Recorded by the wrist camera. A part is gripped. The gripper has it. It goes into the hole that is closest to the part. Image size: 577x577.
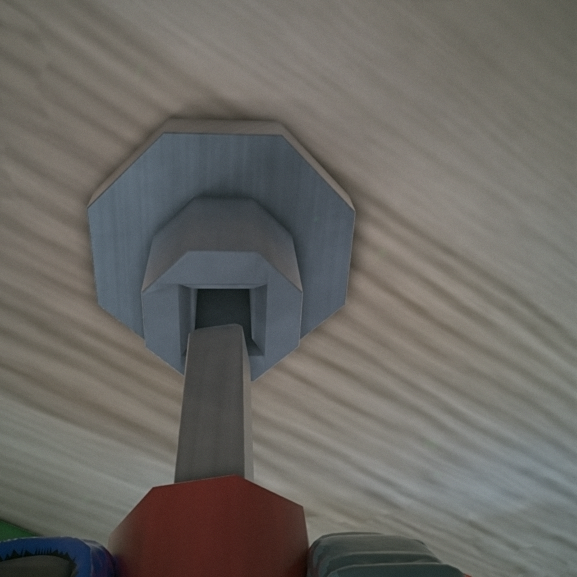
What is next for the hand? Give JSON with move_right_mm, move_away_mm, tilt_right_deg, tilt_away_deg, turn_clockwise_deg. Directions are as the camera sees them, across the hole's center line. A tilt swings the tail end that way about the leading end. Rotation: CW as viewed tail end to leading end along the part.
{"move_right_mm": 0.4, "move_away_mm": -0.2, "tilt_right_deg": 0, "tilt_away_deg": -1, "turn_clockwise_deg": 10}

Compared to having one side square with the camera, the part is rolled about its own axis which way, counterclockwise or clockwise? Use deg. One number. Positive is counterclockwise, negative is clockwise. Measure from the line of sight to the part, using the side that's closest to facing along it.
12
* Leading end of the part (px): x=220, y=341
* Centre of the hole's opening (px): x=222, y=321
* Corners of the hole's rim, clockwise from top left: x=181, y=286, x=263, y=287, x=261, y=352, x=184, y=353
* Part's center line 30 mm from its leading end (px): x=215, y=506
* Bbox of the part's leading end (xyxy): [190, 318, 248, 364]
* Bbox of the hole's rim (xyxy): [181, 286, 263, 353]
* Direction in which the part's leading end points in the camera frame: [-0.07, -0.52, 0.85]
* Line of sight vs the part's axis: 36 degrees

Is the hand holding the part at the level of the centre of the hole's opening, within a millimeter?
No
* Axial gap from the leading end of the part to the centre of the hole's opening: 5.3 mm
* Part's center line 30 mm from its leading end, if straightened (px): x=217, y=503
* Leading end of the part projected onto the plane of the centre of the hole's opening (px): x=220, y=322
